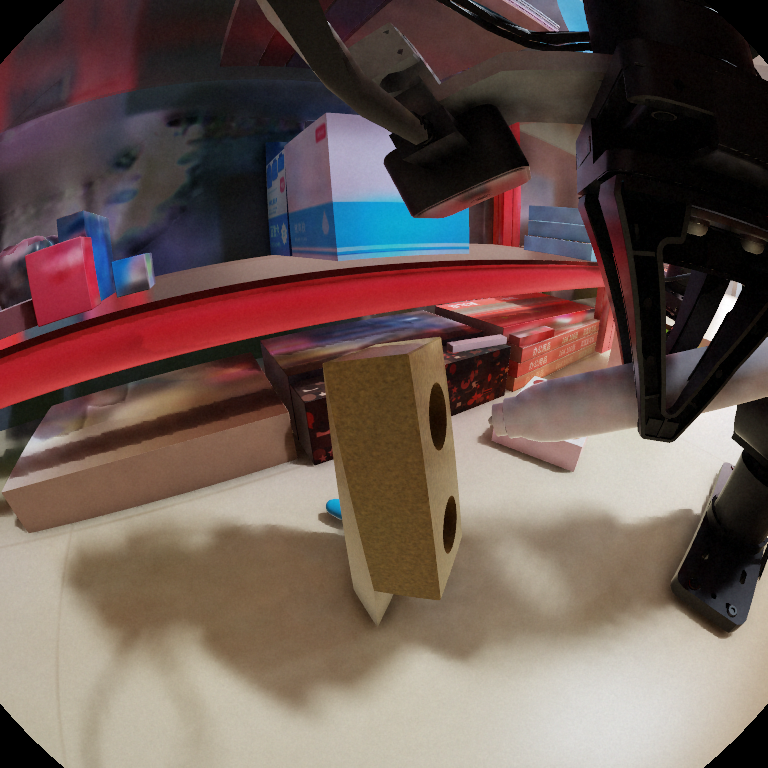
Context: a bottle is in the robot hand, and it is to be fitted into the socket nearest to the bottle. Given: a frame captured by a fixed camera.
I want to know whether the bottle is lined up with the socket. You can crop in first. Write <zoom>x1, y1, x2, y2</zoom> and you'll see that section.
<zoom>350, 230, 690, 570</zoom>
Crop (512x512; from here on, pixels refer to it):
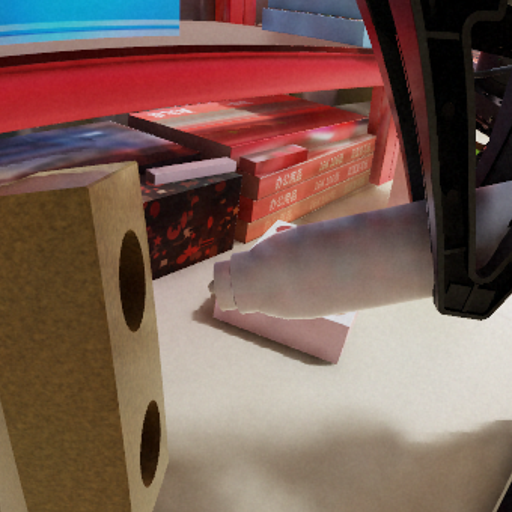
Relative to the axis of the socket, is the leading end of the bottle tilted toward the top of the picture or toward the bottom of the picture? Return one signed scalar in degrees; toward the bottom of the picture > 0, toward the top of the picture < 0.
6
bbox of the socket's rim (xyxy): [119, 229, 145, 332]
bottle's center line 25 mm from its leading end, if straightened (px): [304, 282]
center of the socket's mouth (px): [133, 280]
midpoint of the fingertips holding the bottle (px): [448, 277]
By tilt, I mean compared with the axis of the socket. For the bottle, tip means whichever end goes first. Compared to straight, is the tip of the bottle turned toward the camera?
No
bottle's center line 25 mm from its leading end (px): [302, 272]
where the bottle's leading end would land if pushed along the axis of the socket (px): [134, 291]
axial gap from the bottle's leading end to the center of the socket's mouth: 19.8 mm
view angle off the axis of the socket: 75°
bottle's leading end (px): [208, 288]
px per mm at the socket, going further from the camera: 1.0
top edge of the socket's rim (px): [131, 229]
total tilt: 10°
